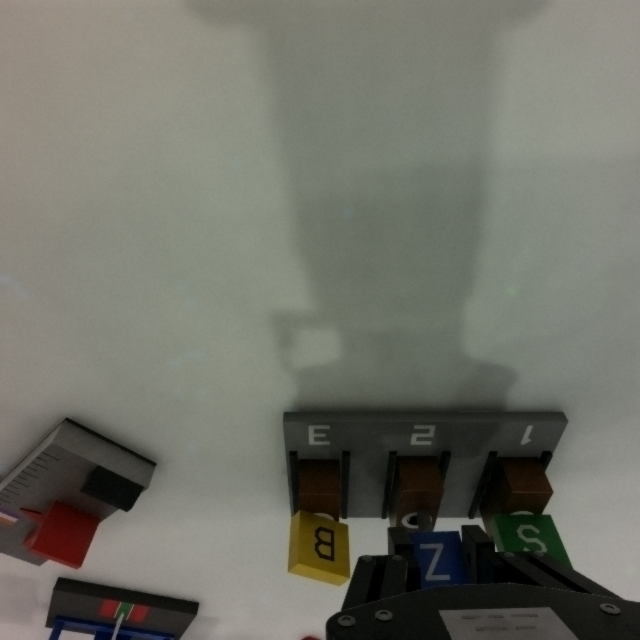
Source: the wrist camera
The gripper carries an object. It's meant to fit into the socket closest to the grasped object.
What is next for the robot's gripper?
Tilt the object's tail end 5 degrees nearer to the camera, pivoting on its leading end. Shift the object 3.1 mm to the left and 9.2 mm further from the camera. Then push it straight in.
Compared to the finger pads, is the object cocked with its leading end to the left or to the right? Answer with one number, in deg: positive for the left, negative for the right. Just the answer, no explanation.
0
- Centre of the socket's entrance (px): [416, 520]
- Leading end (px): [422, 510]
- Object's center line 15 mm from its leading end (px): [428, 545]
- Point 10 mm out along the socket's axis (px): [420, 541]
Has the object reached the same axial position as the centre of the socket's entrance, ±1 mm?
Yes
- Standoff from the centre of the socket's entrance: 0.9 mm
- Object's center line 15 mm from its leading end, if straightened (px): [428, 544]
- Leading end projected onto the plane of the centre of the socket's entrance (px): [421, 509]
